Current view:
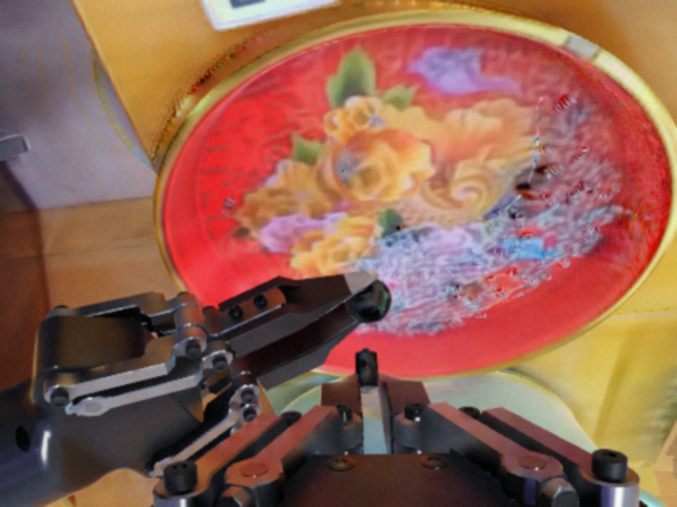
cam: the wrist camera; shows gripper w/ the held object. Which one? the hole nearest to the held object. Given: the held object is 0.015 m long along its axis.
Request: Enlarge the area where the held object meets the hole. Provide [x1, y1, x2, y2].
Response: [290, 280, 430, 420]
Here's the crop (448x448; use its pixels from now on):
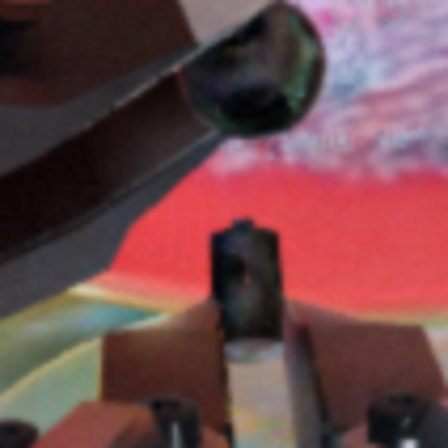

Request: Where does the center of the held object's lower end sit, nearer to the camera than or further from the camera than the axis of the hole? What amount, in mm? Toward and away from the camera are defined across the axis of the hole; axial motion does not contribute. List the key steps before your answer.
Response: Leading end at [243, 220], hole at [254, 111]
Gap along the axis ≈ 15.6 mm
Pushed straight in, it lands at [240, 110]
Its miss has a component of 1.2 px nearer to the camera
Scale that way ≈ 4.94 px/mm
Offset = 1.2 / 4.94 = 0.2 mm
Answer: Nearer, 0.2 mm

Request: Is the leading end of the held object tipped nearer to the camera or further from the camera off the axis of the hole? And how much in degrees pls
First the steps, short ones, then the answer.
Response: If it were straight, the held object would be seen about 57° from end-on
It's seen about 70° from end-on
Its tail end leans 70 - 57 = 13° further from the camera, so its leading end points nearer to the camera
Answer: Nearer, 13°
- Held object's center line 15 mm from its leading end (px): [249, 348]
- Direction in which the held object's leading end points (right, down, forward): [-0.03, -0.88, 0.48]
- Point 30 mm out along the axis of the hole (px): [262, 333]
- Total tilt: 13°
